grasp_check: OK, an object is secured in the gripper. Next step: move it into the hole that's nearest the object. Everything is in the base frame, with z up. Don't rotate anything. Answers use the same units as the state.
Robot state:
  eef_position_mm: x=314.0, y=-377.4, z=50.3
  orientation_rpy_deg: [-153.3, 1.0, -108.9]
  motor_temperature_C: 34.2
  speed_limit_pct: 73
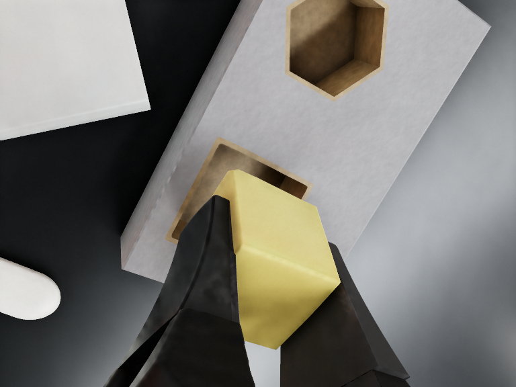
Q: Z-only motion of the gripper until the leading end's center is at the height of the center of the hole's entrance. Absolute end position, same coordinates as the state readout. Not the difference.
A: x=314.0, y=-377.4, z=38.4
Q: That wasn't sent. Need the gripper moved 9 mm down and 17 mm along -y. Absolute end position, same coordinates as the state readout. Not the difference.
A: x=314.0, y=-394.4, z=41.3
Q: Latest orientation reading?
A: [-153.3, 1.0, -108.9]
